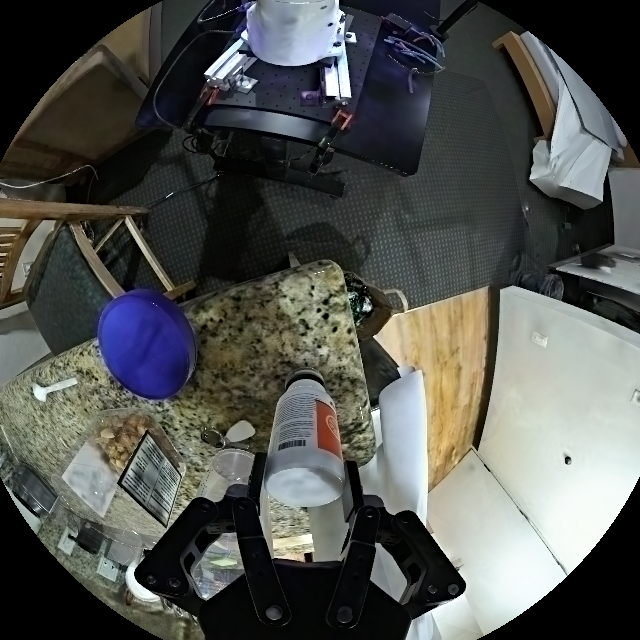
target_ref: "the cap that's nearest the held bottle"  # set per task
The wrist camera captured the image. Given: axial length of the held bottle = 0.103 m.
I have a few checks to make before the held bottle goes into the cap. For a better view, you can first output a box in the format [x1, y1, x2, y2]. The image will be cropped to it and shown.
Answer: [200, 320, 380, 500]
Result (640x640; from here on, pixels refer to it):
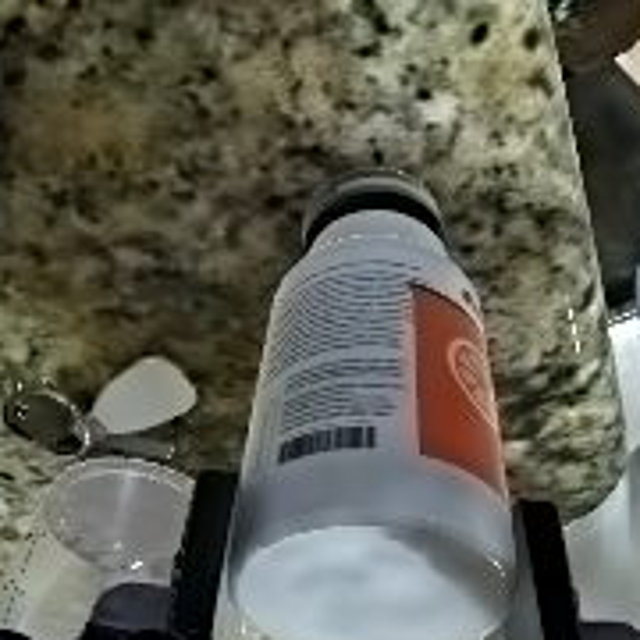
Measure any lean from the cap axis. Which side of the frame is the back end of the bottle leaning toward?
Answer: Left
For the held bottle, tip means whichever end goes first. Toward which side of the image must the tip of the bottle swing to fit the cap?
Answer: Left
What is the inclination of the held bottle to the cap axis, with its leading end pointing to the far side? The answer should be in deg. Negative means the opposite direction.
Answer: 1
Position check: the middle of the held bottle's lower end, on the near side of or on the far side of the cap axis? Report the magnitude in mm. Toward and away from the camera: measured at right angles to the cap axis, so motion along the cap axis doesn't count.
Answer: Near side, 3.2 mm
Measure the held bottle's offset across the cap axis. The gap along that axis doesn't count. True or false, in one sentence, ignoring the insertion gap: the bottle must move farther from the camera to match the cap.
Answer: True, it must move farther from the camera.
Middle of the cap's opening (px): (375, 252)
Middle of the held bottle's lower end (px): (378, 269)
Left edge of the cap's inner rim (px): (308, 261)
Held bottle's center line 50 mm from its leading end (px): (375, 399)
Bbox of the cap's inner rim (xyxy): [308, 194, 441, 304]
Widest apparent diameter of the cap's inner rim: 134 px
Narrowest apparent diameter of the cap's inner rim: 109 px
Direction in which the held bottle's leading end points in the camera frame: [-0.03, -0.30, 0.95]
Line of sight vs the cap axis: 35 degrees
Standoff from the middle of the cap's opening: 12.7 mm
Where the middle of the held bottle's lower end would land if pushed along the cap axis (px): (373, 242)
